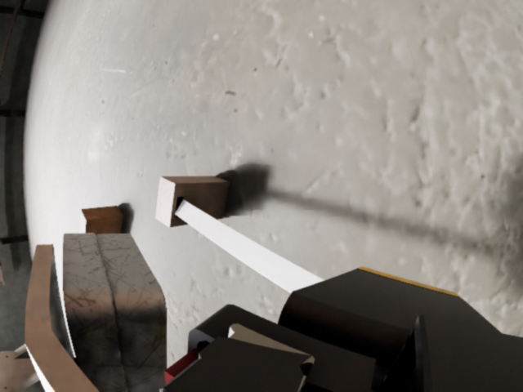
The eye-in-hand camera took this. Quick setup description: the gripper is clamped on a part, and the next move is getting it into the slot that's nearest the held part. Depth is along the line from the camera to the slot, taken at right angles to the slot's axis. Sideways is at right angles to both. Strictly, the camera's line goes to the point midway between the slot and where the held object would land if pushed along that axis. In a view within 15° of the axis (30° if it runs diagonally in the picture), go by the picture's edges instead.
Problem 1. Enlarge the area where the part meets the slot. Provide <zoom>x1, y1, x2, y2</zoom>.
<zoom>130, 170, 230, 270</zoom>
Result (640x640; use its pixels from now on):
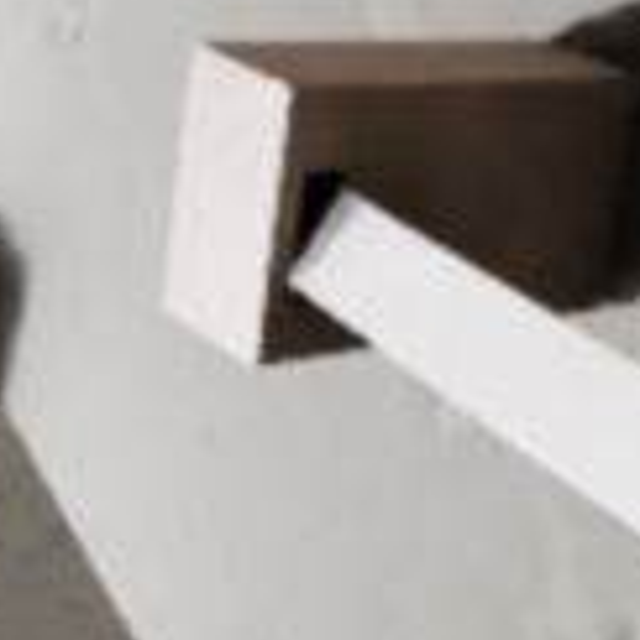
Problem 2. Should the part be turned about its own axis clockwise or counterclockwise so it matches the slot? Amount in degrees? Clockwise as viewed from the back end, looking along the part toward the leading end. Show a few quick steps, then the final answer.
Across its leading end, its midline runs from (293, 284) to (348, 190)
Matched to the slot, that would run from (315, 288) to (326, 184)
So it's rolled about 28° clockwise
Answer: counterclockwise, 28 degrees
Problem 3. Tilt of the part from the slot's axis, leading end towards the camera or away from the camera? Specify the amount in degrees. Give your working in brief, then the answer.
Leading end at (320, 237)
50 mm back along its center line: (532, 376)
If it were straight, that would be at (590, 380)
The difference has a component of 47.3 px towards the camera
At about 5.69 px/mm, that's 47.3 / 5.69 = 8.3 mm
Its back end leans asin(8.3 / 50) = 10° that way, so its leading end points away from the camera
Answer: away, 10 degrees
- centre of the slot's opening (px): (316, 240)
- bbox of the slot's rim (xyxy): [286, 168, 346, 311]
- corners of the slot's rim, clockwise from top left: (304, 171), (346, 168), (328, 305), (286, 311)
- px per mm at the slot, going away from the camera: 5.6
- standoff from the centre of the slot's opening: 0.9 mm
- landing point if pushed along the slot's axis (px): (316, 235)
